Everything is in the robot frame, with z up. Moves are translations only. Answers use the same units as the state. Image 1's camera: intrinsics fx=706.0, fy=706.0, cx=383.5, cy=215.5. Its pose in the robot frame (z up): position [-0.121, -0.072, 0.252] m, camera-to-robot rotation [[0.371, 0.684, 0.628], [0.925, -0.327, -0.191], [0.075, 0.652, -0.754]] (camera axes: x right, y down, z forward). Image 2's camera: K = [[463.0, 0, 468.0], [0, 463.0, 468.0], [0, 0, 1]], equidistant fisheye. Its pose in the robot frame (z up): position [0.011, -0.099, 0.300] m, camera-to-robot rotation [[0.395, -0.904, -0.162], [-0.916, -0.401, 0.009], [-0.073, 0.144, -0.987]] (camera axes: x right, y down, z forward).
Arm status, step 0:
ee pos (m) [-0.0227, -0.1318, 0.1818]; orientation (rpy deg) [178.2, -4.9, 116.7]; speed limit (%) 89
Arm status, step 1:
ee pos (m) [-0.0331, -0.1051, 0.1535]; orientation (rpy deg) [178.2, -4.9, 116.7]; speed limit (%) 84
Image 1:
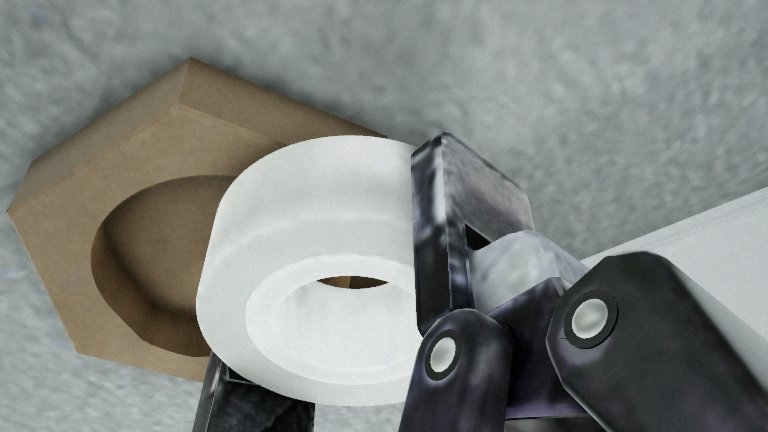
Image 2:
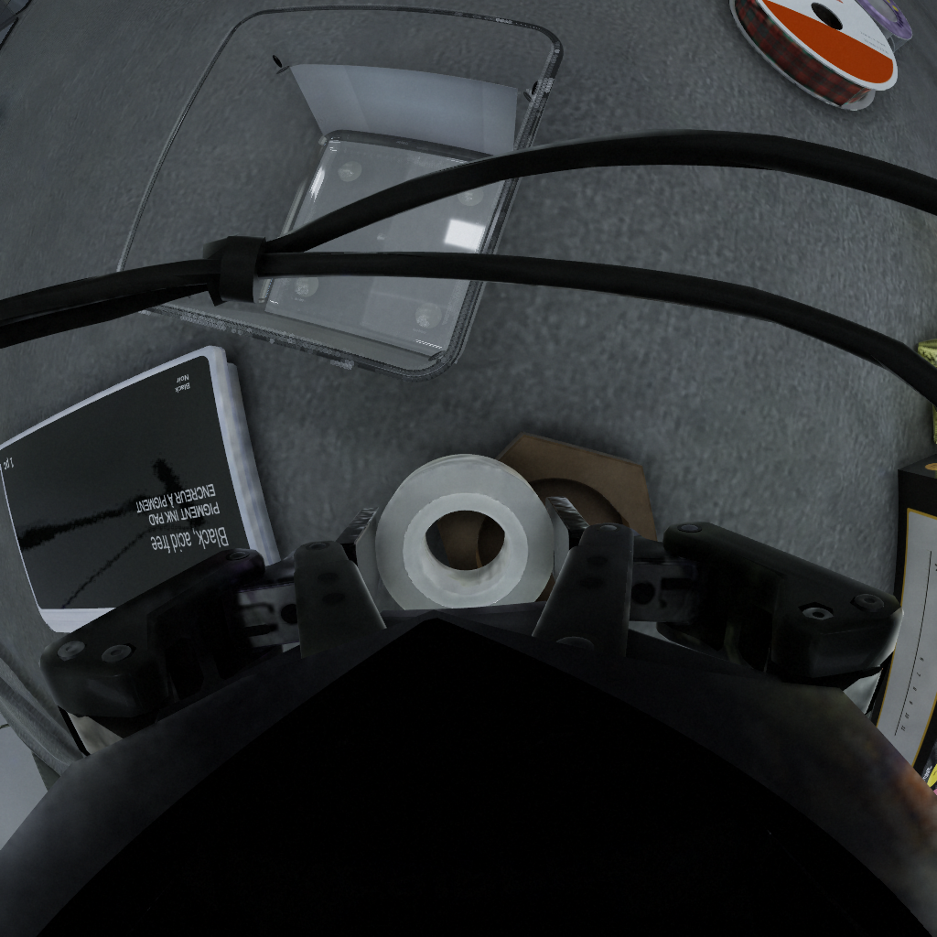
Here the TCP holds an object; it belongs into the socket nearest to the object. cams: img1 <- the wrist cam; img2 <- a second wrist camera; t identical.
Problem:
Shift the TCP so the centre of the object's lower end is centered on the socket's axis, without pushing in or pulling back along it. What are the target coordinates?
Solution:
[-0.0297, -0.1365, 0.1535]
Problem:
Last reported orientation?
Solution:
[178.2, -4.9, 116.7]
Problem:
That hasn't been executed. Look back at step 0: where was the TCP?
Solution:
[-0.0227, -0.1318, 0.1818]
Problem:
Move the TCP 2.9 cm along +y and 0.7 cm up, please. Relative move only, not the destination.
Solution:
[0.0000, 0.0290, 0.0070]
